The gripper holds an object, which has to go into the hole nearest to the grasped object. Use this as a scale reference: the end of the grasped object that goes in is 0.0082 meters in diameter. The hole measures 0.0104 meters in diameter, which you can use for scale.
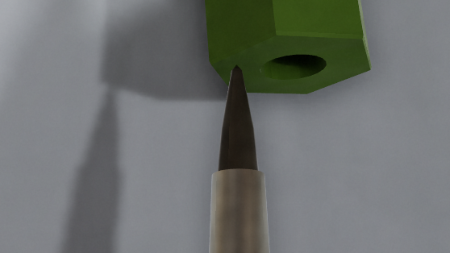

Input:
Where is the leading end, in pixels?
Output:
[236, 64]

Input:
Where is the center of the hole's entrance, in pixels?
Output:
[293, 67]

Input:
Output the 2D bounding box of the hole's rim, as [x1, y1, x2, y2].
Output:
[260, 54, 326, 79]

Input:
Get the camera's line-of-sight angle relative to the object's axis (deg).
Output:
69°

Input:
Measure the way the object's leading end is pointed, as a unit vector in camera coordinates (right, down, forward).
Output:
[0.00, -0.92, 0.39]

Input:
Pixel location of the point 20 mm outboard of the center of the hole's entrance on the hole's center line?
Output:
[308, 193]

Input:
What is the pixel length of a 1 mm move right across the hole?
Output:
6.4

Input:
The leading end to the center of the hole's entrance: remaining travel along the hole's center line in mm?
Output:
1.2 mm

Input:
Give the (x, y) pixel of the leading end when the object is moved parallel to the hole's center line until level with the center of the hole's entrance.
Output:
[236, 57]

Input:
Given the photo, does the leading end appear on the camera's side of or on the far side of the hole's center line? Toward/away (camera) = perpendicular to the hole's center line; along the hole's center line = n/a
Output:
camera's side

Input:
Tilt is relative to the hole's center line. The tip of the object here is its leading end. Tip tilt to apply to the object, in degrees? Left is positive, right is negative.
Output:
+4°

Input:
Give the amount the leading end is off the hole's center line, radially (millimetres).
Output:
10.8 mm

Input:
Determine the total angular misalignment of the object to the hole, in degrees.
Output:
4°
